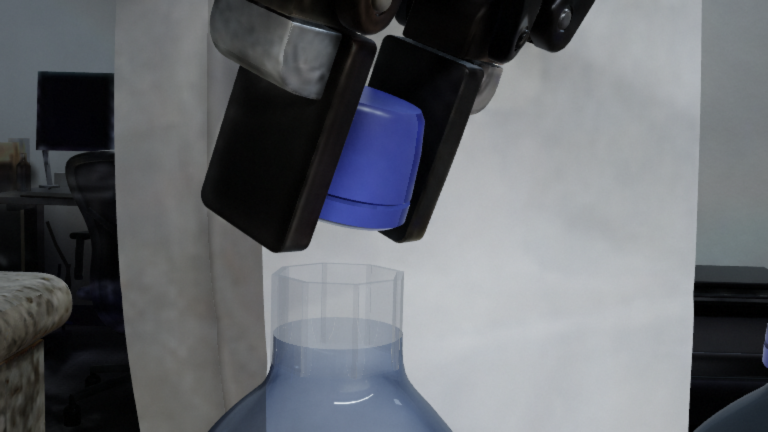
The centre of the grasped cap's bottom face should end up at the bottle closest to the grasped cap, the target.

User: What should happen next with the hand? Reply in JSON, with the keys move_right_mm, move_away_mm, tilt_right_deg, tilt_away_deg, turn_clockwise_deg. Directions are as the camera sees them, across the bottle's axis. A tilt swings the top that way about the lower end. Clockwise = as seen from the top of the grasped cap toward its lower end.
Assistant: {"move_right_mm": 3.3, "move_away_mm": 0.8, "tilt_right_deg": -15, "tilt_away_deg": 11, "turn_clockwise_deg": 0}
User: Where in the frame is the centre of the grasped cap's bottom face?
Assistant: (324, 200)
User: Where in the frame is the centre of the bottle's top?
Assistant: (339, 272)
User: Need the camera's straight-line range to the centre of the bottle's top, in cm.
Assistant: 16.2 cm
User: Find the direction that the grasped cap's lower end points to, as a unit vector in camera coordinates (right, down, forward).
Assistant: [-0.29, 0.92, 0.26]
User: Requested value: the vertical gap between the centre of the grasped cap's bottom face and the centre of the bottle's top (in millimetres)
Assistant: 14
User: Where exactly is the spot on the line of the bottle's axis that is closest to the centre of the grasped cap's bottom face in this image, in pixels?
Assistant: (341, 200)
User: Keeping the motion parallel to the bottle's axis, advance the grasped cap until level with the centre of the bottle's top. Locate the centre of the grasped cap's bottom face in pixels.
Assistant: (322, 273)
